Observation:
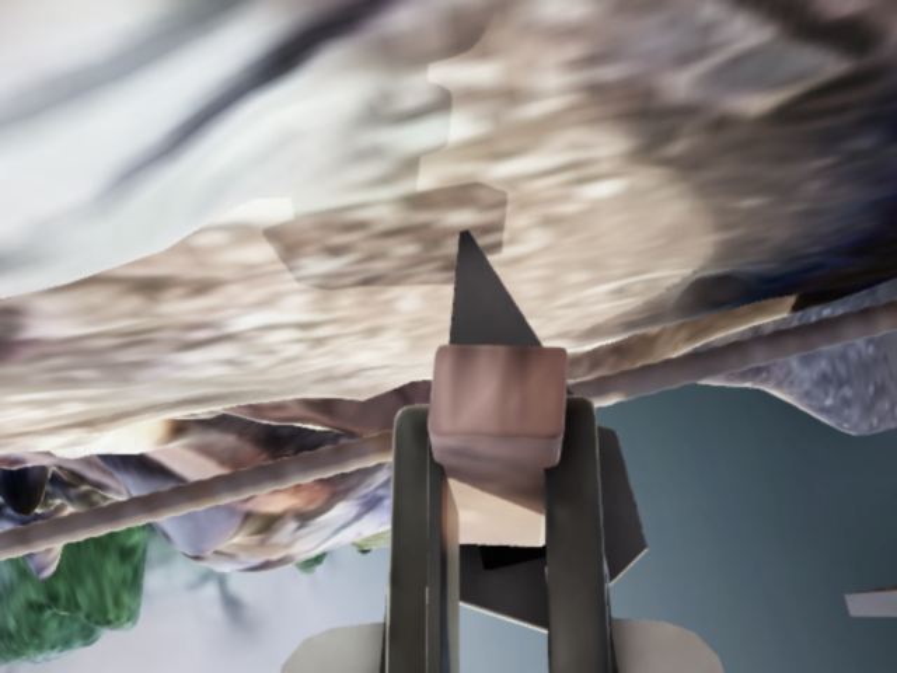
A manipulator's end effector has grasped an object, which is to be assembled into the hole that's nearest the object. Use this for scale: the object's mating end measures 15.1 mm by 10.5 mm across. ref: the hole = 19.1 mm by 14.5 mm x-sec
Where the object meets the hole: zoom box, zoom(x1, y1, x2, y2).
zoom(310, 260, 690, 640)
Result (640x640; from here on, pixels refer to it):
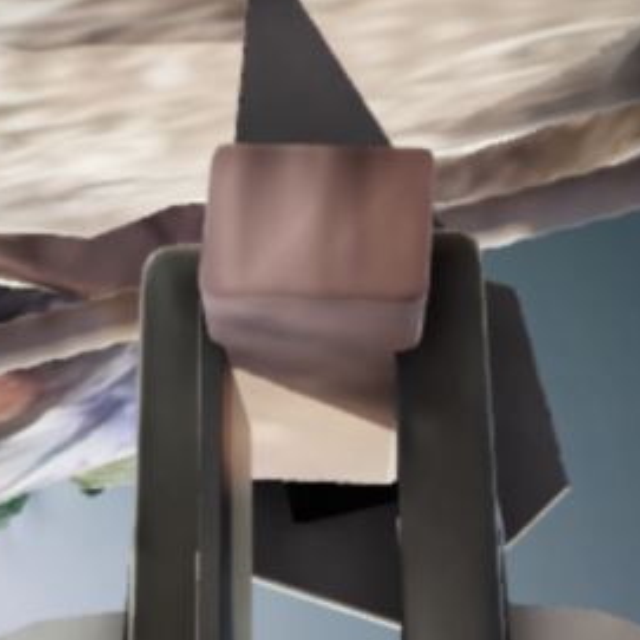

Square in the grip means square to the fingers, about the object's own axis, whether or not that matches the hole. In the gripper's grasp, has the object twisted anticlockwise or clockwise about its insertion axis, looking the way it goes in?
Clockwise

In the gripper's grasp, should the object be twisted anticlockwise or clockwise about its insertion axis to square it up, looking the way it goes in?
Anticlockwise

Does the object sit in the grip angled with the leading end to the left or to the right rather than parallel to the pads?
left

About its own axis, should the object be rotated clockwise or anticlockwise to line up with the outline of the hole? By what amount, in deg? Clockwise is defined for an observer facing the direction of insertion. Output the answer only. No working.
15.4 degrees anticlockwise

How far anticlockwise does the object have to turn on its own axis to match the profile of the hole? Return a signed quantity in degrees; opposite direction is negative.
+15.4

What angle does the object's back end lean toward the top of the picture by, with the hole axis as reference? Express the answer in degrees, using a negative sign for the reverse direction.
+8.0

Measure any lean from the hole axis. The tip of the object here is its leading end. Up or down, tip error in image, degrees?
Down 8.0°

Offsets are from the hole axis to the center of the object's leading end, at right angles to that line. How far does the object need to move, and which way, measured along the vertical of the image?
1 mm toward the top

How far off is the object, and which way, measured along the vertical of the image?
1 mm toward the bottom

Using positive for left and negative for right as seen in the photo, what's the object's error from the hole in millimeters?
+5 mm

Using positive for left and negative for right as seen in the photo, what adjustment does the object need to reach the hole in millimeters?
-5 mm
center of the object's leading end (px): (318, 429)
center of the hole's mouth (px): (371, 425)
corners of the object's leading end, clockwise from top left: (242, 371), (400, 379), (397, 488), (235, 479)
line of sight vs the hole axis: 6.4 degrees
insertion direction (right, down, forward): [0.06, 0.28, 0.96]
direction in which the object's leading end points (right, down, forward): [0.06, 0.41, 0.91]
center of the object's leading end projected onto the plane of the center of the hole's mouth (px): (318, 432)
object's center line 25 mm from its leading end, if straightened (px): (312, 393)
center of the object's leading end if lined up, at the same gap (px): (371, 421)
